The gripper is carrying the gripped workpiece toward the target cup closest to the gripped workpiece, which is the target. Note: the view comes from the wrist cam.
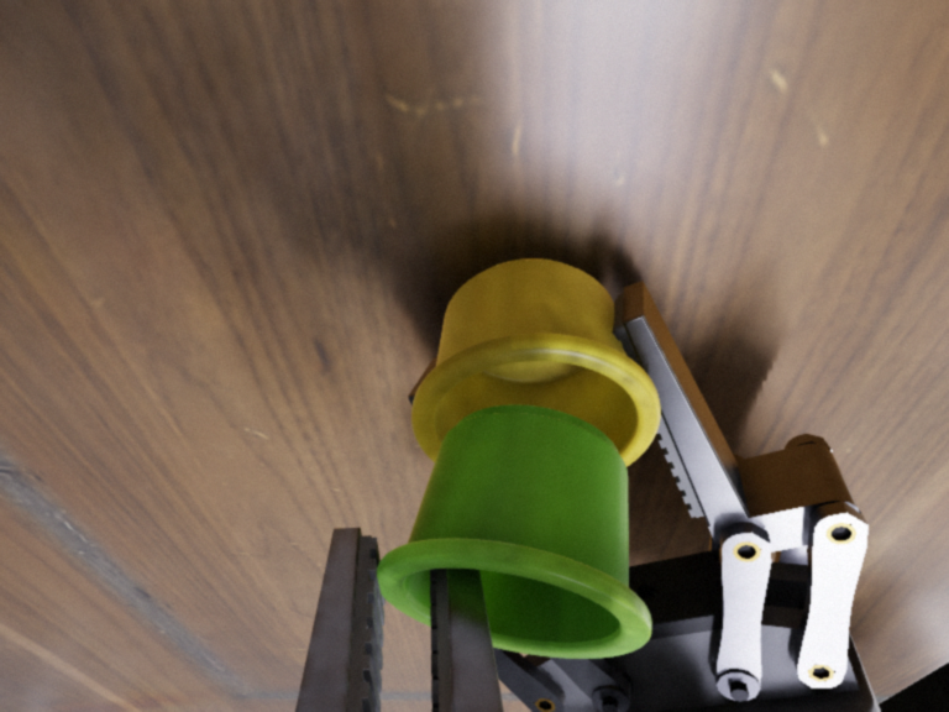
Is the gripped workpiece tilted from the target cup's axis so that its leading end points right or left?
right

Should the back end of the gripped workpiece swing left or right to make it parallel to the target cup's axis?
right

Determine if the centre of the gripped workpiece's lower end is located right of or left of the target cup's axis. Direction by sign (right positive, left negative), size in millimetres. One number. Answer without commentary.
0

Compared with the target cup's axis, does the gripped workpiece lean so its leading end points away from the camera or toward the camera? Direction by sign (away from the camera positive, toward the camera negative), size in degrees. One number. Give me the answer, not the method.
-3
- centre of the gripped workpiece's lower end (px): (534, 453)
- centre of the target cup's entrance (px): (534, 430)
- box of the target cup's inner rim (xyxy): [433, 362, 638, 483]
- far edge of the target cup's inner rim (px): (537, 484)
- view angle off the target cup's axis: 54 degrees
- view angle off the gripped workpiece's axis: 60 degrees
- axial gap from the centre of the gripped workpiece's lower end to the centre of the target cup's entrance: 6 mm
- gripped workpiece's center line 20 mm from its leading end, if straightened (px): (539, 539)
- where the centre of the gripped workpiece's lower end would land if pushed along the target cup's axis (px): (532, 430)
